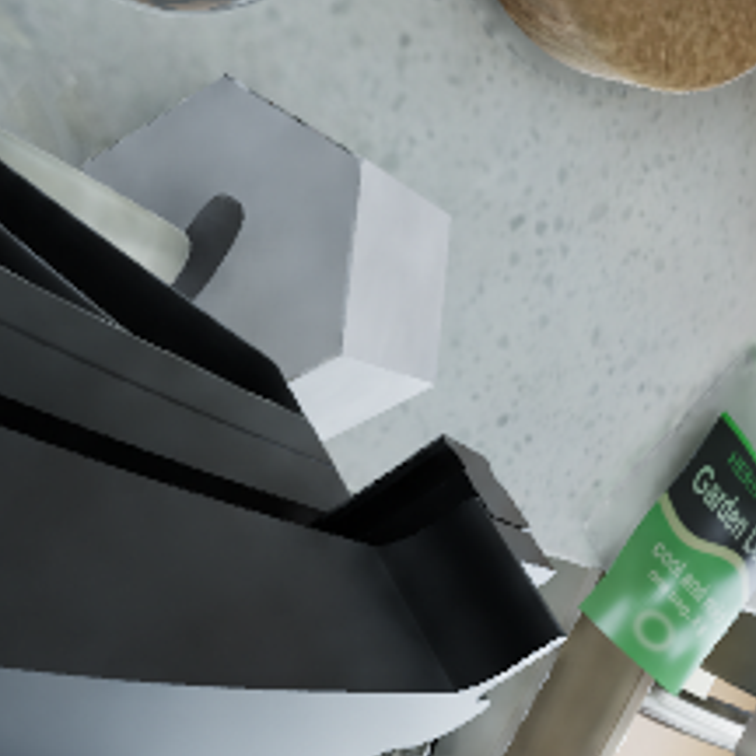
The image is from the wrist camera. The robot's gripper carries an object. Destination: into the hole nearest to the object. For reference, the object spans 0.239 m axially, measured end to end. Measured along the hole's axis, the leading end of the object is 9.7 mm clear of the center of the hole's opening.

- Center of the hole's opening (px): (199, 251)
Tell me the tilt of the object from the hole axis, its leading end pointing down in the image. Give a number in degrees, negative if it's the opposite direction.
3.6
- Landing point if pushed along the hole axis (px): (190, 293)
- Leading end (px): (159, 281)
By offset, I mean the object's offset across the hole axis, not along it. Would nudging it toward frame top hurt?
No
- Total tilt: 3.9 degrees
